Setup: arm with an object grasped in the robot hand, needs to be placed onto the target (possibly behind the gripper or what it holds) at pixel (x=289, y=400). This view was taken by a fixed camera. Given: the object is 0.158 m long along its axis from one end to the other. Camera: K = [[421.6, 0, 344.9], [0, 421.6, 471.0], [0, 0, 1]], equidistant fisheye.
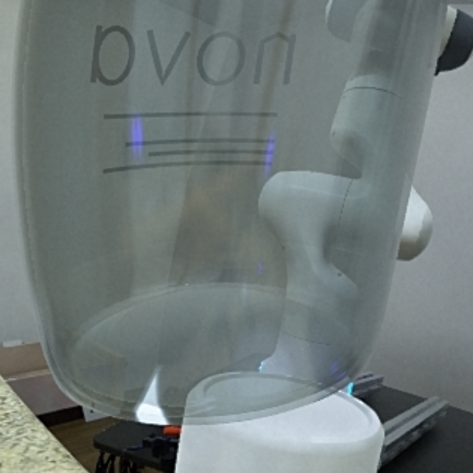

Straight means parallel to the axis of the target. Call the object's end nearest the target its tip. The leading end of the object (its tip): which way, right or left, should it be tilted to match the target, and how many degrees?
Left, 8°

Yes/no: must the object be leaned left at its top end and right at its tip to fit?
no

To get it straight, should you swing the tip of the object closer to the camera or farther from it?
closer

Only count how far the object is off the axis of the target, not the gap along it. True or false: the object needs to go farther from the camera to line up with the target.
False

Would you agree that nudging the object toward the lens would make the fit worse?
No

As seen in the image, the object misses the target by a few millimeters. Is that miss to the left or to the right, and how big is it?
To the left, 15 mm
